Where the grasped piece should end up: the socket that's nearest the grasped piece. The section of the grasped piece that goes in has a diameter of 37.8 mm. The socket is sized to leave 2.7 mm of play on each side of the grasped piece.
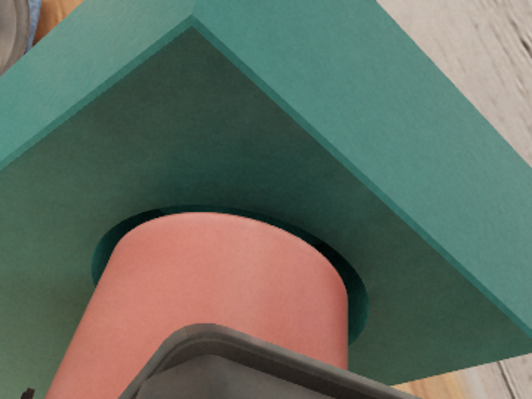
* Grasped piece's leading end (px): (225, 287)
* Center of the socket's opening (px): (224, 296)
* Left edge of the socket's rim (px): (90, 268)
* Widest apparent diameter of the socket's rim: 282 px
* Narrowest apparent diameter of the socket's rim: 157 px
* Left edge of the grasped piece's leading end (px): (110, 262)
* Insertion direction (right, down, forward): [0.26, -0.80, 0.54]
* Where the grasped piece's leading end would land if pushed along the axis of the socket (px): (234, 246)
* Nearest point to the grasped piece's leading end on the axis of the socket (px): (215, 336)

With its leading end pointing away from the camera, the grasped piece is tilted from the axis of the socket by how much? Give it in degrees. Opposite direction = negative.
-0.3

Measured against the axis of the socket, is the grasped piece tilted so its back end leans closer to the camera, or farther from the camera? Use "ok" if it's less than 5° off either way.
ok

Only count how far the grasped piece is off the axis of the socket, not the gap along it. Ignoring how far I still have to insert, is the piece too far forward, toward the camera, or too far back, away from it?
It's too far forward.

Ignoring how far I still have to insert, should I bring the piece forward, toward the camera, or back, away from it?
I should bring it back.
